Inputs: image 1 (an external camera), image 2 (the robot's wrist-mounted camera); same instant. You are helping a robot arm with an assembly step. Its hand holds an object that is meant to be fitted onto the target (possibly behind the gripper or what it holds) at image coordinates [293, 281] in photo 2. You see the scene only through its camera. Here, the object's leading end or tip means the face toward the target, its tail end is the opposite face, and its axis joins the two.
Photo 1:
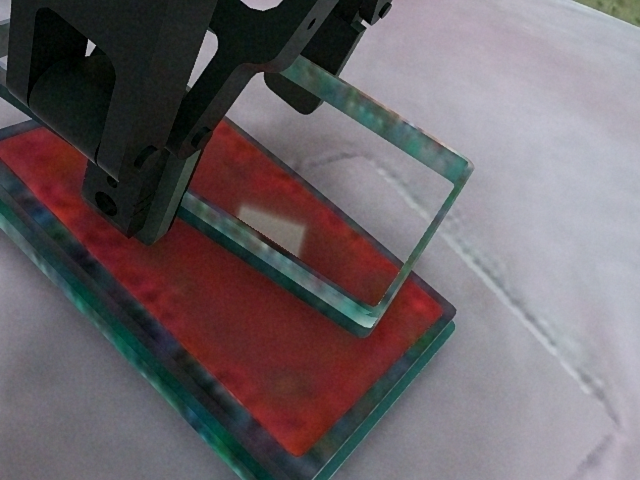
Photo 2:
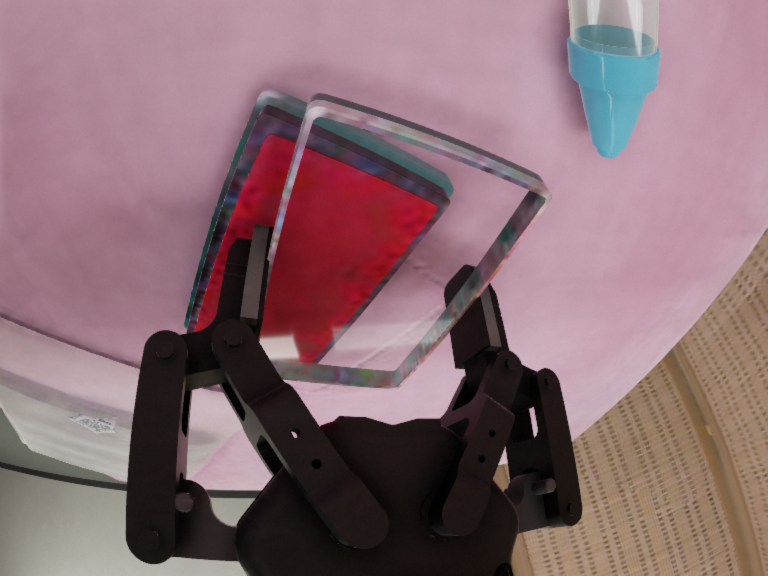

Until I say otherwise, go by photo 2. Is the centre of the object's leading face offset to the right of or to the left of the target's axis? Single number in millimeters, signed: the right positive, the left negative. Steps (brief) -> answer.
Leading end at [370, 282], target at [293, 281]
Gap along the axis ≈ 8.8 mm
Pushed straight on, it lands at [367, 265]
Its miss has a component of 75.4 px to the right
Scale that way ≈ 2.55 px/mm
Offset = 75.4 / 2.55 = 29.6 mm
So: 29.6
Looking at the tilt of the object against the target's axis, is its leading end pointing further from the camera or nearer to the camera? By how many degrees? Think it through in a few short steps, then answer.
If it were straight, the object would be seen about 48° from end-on
It's seen about 48° from end-on
Its tail end leans 48 - 48 = 0°
So: 0°
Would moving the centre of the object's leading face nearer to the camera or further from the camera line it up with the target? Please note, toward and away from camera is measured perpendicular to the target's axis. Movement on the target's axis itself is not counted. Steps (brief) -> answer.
Photo 2: leading end at [370, 282], target at [293, 281]
Photo 1: leading end at [236, 131], target at [222, 226]
Let g be the gap along the axis, d the offset away from photo 2's camera, and s the offset to the right in photo 2
s ≈ 29.5 mm
In photo 2 it looks -1.1 mm out along the axis: 0.74 g + 0.67 d - 0.09 s = -1.1
In photo 1 it looks -3.0 mm across the axis (right is positive): 0.99 d + 0.15 s = -3.0
Solving: g = 8.9 mm, d = -7.5 mm
So: Further
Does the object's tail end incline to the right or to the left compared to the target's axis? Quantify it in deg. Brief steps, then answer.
Leading end at [370, 282]
10 mm back along its center line: [372, 303]
If it were straight, that would be at [372, 303]
The difference has a component of 0.3 px to the left
At about 2.8 px/mm, that's 0.3 / 2.8 = 0.1 mm
Its tail end leans asin(0.1 / 10) = 1° that way, so its leading end points to the right
So: Left, 1°
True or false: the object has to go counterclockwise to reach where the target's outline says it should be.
False.
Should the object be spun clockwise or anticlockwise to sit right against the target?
clockwise
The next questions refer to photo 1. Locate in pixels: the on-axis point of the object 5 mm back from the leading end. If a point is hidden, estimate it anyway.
[240, 118]
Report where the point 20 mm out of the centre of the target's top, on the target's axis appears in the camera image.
[236, 173]
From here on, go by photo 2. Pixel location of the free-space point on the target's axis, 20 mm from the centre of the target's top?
[291, 322]
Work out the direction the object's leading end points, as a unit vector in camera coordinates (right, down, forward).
[-0.11, -0.75, 0.65]
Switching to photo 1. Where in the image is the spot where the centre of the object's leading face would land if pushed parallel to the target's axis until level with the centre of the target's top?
[231, 153]
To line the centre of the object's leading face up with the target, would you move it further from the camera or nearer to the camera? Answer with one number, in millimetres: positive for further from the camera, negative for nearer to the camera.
-30.4
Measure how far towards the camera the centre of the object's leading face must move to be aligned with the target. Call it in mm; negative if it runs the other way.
30.4
